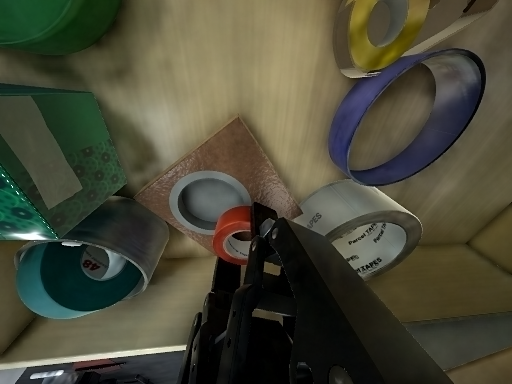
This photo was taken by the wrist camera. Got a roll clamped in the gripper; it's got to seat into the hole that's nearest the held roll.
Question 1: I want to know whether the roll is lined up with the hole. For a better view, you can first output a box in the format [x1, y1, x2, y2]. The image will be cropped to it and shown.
[120, 110, 320, 310]
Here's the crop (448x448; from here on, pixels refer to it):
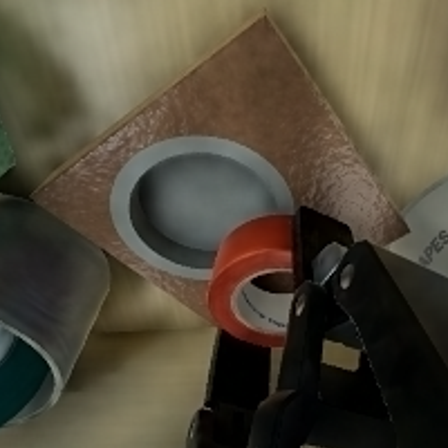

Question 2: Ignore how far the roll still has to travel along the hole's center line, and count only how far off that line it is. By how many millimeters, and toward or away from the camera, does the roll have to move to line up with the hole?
20 mm toward the camera.

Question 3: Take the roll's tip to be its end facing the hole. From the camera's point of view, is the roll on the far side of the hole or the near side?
The far side

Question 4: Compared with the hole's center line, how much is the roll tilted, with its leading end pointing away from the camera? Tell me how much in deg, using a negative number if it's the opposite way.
0

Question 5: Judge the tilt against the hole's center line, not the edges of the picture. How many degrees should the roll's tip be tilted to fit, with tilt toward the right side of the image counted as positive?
-4°
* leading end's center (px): [282, 266]
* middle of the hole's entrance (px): [206, 217]
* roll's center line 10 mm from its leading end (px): [281, 285]
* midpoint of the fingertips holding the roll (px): [280, 266]
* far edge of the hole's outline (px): [207, 269]
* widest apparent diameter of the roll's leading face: 131 px
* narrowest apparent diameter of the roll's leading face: 96 px
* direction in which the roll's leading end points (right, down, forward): [-0.03, -0.53, 0.85]
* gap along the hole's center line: 5 mm
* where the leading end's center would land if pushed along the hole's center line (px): [281, 258]
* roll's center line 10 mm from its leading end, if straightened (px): [283, 285]
